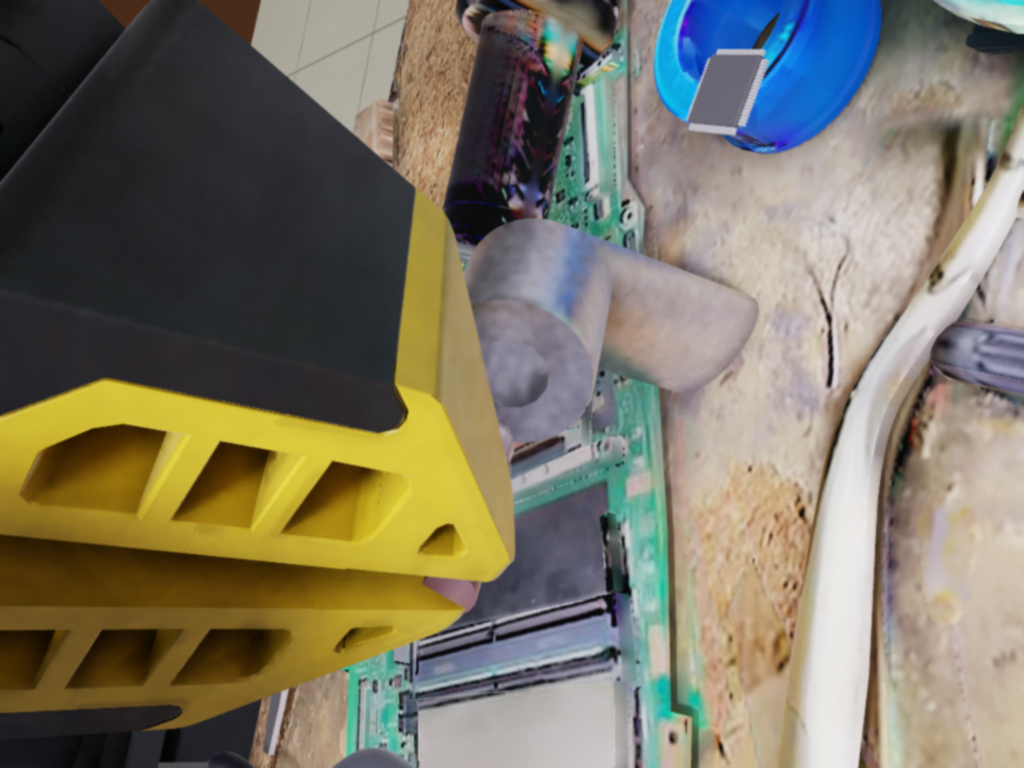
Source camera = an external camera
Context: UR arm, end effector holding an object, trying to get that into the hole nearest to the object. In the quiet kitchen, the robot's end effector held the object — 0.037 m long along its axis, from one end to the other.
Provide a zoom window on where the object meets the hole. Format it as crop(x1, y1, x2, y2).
crop(390, 320, 590, 520)
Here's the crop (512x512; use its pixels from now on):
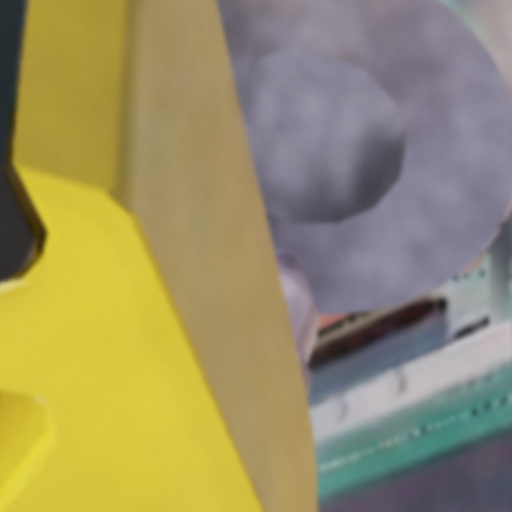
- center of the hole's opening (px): (306, 139)
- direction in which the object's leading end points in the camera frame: [0.16, -0.51, 0.84]
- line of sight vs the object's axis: 35°

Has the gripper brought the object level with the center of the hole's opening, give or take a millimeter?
no
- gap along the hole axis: 6.8 mm
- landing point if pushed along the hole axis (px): (304, 199)

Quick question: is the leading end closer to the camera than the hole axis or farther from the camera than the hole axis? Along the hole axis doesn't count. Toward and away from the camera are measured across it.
farther

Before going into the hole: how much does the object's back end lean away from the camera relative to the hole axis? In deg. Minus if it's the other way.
-1
